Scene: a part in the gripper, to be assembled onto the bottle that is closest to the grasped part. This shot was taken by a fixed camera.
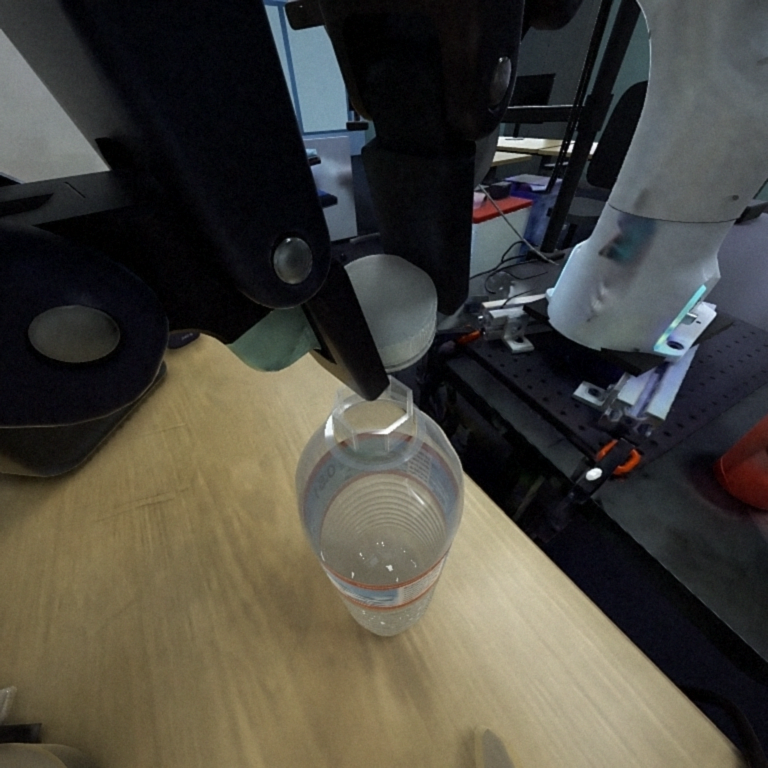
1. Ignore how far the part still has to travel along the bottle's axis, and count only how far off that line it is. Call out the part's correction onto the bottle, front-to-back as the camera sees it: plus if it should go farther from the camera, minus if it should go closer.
-13.8 mm

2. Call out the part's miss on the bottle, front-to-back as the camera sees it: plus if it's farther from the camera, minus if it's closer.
+13.8 mm

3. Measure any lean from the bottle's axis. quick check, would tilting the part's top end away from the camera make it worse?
no

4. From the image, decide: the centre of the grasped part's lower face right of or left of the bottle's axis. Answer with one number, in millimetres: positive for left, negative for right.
-3.9

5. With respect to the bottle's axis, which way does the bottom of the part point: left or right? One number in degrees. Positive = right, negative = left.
3

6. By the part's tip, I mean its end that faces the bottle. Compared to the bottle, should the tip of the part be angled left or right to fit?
Left.
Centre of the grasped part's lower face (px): (382, 325)
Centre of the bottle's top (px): (372, 401)
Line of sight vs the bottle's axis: 43°

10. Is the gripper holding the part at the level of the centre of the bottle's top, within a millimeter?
No
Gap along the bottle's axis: 15.6 mm
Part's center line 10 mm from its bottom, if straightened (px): (381, 291)
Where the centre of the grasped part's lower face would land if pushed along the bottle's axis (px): (384, 368)
